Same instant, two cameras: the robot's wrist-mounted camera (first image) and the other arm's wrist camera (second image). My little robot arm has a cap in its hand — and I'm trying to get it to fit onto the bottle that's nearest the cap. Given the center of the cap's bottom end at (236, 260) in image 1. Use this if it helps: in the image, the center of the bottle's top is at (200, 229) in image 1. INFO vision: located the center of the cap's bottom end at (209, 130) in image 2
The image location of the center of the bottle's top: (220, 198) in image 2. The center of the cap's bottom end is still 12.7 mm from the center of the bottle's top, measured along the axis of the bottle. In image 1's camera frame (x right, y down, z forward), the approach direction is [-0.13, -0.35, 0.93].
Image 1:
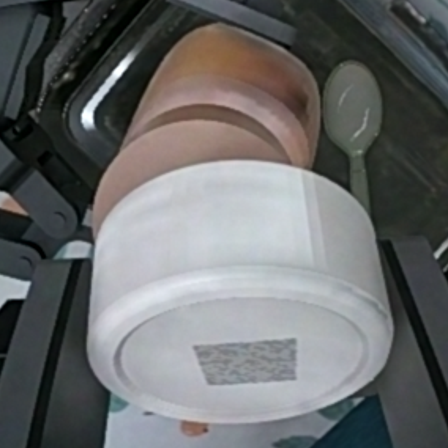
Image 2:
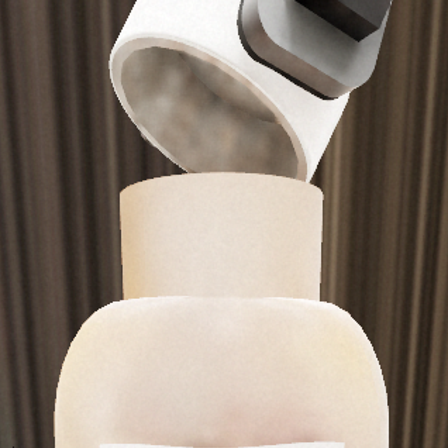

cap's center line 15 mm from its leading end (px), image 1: (241, 349)
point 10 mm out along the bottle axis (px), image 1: (197, 252)
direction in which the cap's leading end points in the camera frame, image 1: [-0.12, -0.77, 0.63]
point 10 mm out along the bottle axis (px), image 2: (220, 137)
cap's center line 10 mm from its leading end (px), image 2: (233, 80)
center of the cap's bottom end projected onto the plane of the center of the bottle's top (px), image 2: (210, 205)
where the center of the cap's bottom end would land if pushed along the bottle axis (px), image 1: (235, 230)

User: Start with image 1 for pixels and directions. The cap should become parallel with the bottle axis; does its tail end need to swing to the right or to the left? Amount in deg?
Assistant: left, 3.1°

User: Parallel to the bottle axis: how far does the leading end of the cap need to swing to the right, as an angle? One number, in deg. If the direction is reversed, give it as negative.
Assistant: 3.1

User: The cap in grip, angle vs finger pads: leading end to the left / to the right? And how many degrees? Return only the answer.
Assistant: right, 0.3°

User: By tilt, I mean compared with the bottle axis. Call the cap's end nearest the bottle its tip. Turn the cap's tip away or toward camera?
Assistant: away

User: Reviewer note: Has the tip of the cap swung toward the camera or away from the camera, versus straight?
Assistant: The tip has swung 29.9° toward the camera.
